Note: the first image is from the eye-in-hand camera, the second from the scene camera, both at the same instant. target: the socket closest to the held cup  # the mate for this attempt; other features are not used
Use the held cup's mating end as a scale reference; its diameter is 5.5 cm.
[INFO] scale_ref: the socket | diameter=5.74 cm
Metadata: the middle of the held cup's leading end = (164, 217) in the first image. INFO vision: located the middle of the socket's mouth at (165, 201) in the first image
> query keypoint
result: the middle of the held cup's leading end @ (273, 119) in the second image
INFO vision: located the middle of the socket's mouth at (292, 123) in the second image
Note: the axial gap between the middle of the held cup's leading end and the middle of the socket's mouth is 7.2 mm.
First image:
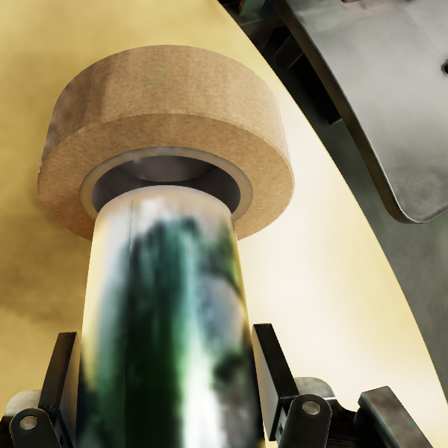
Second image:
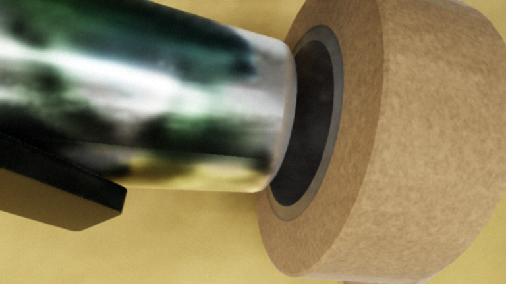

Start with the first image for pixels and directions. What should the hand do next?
It's lined up and straight, so guide it straight in.
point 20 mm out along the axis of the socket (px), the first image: (165, 248)
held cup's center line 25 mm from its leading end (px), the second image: (200, 106)
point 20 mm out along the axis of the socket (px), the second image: (237, 113)
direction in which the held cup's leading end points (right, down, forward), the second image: [0.97, 0.15, 0.21]
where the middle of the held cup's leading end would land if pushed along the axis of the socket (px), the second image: (292, 122)
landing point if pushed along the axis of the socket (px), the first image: (164, 201)
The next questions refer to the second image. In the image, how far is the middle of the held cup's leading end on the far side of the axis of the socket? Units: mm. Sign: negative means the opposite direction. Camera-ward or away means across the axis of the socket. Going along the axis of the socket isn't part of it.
+0.3
